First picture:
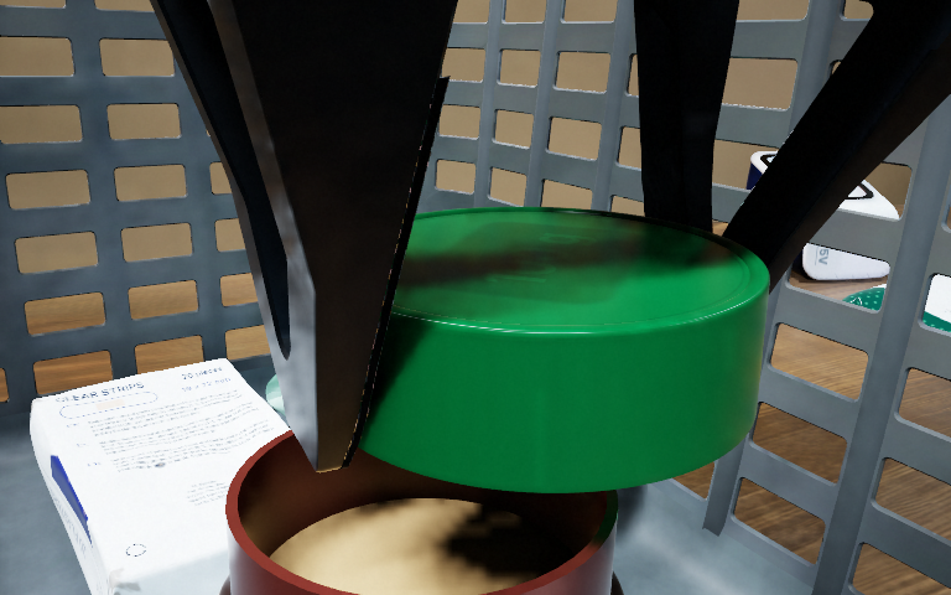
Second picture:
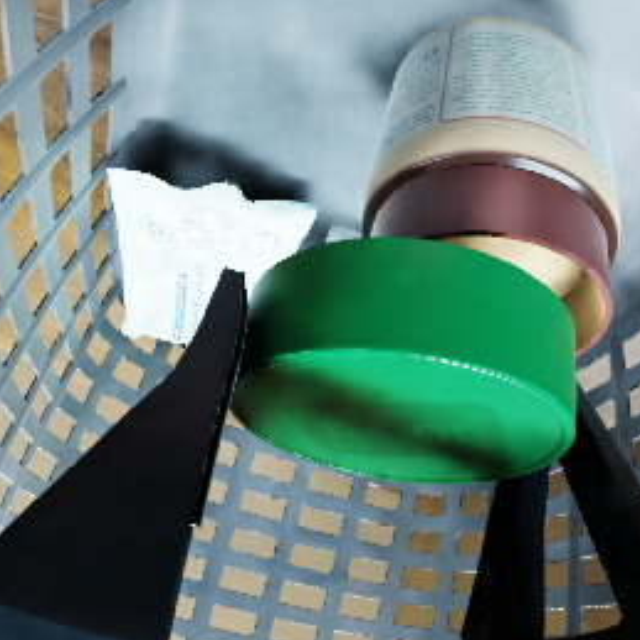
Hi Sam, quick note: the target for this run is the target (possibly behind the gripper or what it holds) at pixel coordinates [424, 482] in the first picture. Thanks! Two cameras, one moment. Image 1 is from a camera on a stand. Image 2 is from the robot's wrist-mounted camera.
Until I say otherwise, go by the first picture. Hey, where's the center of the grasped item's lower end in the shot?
[533, 377]
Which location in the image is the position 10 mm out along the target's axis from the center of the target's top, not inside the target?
[425, 423]
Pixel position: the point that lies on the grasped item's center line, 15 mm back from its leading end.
[536, 287]
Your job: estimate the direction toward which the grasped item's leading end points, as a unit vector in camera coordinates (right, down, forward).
[-0.01, 0.95, 0.32]
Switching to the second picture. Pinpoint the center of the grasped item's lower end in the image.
[409, 342]
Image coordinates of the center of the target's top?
[484, 315]
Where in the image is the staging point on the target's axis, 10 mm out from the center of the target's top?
[481, 353]
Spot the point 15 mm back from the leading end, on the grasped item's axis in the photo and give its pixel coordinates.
[400, 409]
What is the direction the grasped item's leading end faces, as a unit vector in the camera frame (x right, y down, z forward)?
[0.15, -0.82, 0.55]
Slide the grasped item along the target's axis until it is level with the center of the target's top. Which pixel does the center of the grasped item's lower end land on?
[418, 283]
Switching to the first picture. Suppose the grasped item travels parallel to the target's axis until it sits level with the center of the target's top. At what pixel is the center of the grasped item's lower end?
[528, 460]
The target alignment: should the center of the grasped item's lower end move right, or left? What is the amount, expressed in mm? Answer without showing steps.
16 mm left
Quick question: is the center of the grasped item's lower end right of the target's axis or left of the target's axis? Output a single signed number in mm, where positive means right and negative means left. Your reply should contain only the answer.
16
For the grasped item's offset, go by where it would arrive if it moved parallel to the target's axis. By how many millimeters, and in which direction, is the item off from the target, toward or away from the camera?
8 mm away from the camera
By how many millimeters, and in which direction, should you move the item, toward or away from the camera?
8 mm toward the camera
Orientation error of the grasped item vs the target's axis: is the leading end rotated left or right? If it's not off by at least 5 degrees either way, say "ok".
ok
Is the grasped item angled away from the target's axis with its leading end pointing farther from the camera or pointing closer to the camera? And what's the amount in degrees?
1 degree farther
